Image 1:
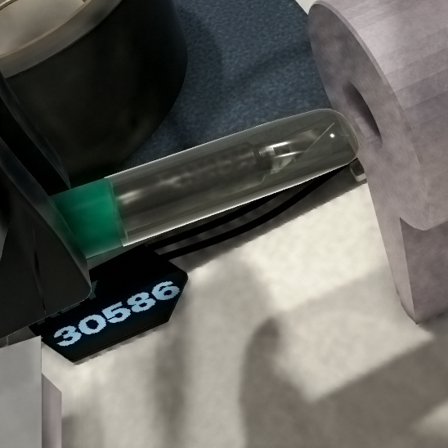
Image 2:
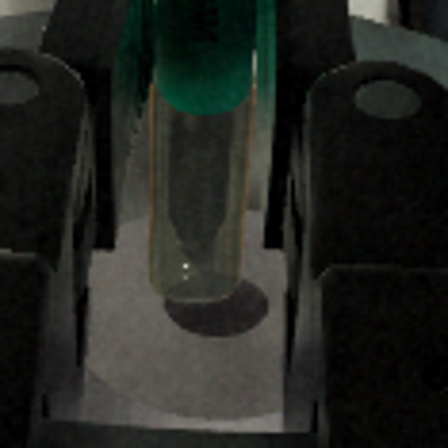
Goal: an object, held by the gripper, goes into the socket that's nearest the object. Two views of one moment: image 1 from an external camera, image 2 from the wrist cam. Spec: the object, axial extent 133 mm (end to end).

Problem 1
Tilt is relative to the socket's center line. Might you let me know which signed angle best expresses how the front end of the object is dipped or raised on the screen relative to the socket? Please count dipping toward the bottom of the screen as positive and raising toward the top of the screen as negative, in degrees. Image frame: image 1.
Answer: +5°
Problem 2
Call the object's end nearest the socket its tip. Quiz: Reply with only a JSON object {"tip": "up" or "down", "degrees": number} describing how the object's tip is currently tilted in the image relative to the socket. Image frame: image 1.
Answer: {"tip": "down", "degrees": 5}
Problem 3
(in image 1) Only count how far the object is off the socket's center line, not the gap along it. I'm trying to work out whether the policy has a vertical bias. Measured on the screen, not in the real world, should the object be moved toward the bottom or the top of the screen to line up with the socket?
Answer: Top
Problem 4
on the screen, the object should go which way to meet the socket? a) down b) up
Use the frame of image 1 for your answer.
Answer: b
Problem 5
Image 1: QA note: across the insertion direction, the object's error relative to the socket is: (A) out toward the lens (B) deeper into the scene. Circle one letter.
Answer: A
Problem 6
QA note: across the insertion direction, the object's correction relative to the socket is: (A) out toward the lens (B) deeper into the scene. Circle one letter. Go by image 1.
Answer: B
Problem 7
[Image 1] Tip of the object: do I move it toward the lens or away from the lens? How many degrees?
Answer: Toward the lens, 6°
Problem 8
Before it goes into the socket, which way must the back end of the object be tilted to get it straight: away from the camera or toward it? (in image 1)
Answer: The back end must be tilted 6° away from the camera.
